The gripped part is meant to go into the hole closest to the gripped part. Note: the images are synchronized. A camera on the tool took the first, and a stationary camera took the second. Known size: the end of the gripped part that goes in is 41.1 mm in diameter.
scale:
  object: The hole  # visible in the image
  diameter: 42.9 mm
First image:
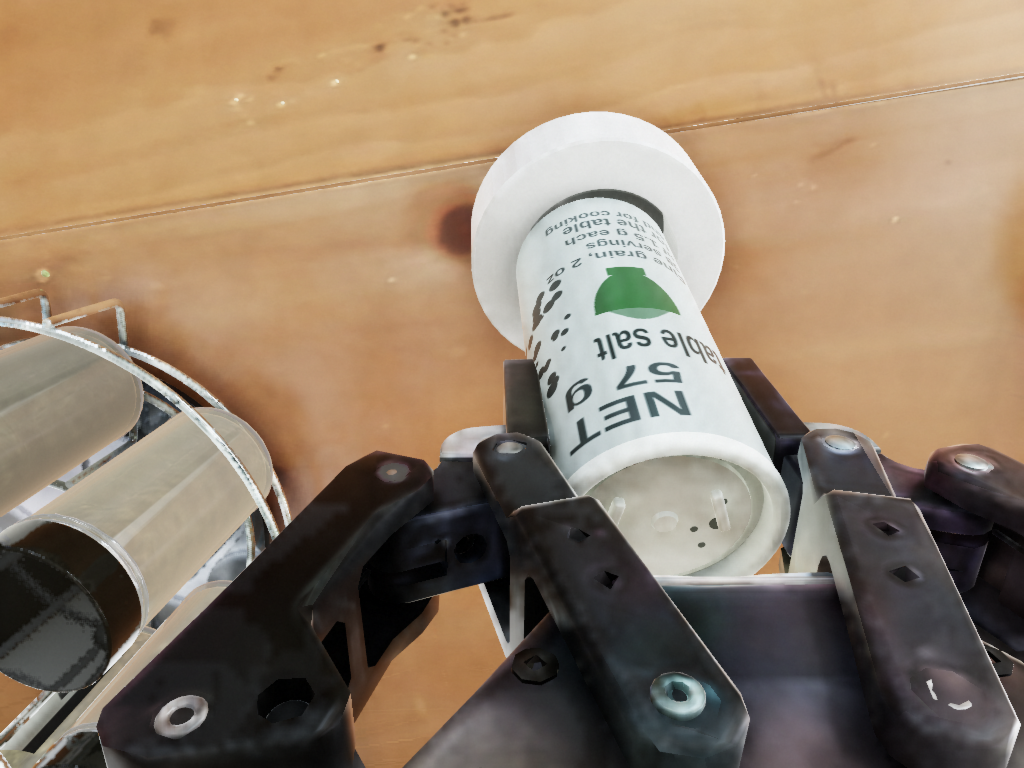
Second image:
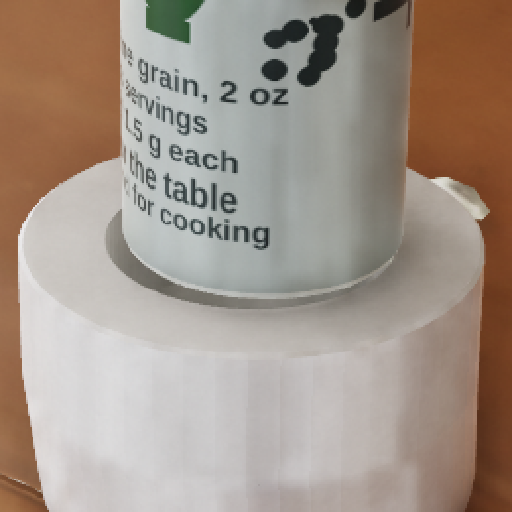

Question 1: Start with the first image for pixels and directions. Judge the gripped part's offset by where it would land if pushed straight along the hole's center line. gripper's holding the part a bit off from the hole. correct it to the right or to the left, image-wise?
to the right
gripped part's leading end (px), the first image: (591, 267)
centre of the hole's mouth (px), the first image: (598, 264)
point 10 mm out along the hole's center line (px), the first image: (604, 282)
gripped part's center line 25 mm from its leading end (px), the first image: (605, 316)
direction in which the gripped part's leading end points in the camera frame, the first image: [-0.05, -0.60, 0.80]
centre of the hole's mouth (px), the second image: (250, 237)
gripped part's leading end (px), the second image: (262, 235)
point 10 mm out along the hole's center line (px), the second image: (251, 177)
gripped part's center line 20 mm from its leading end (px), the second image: (265, 111)
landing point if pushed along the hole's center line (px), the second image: (262, 241)
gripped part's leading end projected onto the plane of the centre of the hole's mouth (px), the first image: (591, 265)
